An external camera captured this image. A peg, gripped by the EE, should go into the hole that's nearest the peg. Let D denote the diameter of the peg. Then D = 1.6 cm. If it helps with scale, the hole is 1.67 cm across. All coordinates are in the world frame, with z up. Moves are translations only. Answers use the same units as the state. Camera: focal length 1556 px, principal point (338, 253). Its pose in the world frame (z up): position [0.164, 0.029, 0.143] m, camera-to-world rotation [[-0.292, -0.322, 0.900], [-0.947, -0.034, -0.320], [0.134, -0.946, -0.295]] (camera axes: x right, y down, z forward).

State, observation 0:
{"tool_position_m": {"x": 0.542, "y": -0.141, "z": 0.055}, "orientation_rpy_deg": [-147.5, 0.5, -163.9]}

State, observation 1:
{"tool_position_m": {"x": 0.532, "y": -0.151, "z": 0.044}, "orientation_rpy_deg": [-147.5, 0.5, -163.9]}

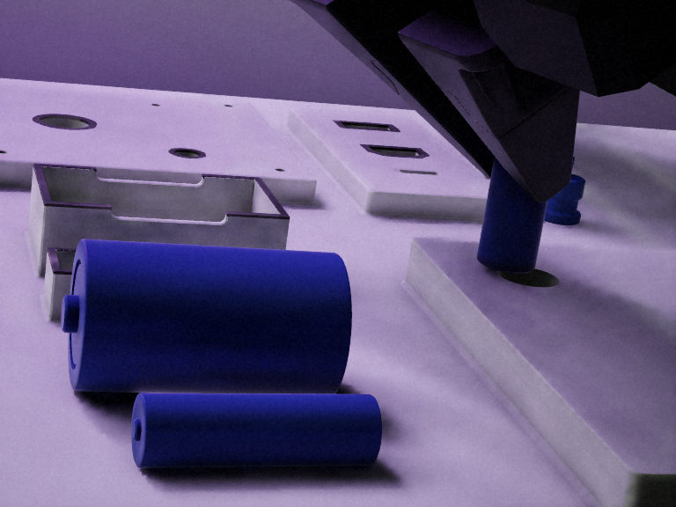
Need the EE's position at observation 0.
{"x": 0.542, "y": -0.141, "z": 0.055}

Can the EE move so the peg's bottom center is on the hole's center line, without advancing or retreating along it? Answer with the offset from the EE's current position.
{"x": -0.005, "y": -0.005, "z": 0.000}

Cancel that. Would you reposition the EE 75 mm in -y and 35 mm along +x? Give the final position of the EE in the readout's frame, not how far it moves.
{"x": 0.567, "y": -0.226, "z": 0.044}
